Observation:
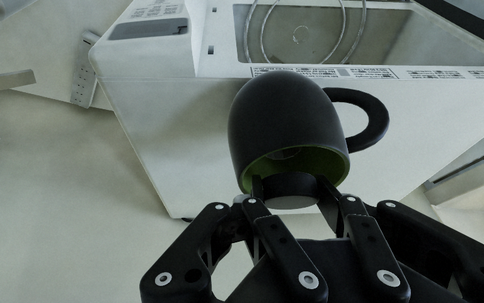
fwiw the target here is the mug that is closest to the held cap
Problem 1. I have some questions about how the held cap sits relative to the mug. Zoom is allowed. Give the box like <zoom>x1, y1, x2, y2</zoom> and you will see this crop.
<zoom>160, 60, 390, 290</zoom>
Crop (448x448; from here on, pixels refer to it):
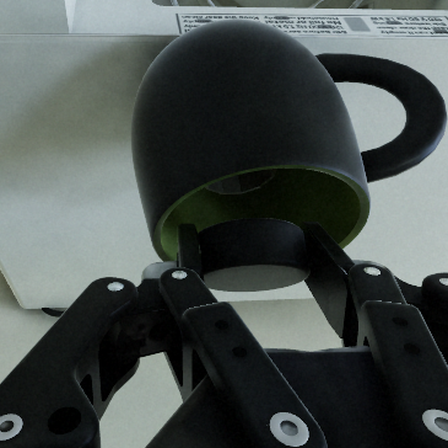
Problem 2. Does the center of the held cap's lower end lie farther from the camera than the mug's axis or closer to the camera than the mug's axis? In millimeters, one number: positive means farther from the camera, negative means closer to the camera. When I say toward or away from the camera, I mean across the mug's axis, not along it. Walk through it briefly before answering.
Leading end at [246, 237], mug at [258, 234]
Gap along the axis ≈ 4.9 mm
Pushed straight in, it lands at [244, 226]
Its miss has a component of 10.5 px closer to the camera
Scale that way ≈ 1.27 px/mm
Offset = 10.5 / 1.27 = 8.3 mm
Answer: -8.3
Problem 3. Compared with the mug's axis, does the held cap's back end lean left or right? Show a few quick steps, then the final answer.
Leading end at [246, 237]
10 mm back along its center line: [249, 261]
If it were straight, that would be at [251, 259]
The difference has a component of 2.9 px left
At about 2.64 px/mm, that's 2.9 / 2.64 = 1.1 mm
Its back end leans asin(1.1 / 10) = 6° that way, so its leading end points right
Answer: Left
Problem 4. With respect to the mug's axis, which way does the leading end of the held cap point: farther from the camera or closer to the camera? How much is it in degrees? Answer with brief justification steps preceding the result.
If it were straight, the held cap would be seen about 60° from end-on
It's seen about 70° from end-on
Its back end leans 70 - 60 = 10° farther from the camera, so its leading end points closer to the camera
Answer: 10 deg closer
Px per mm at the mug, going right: 2.4
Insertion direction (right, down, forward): [-0.06, -0.77, 0.64]
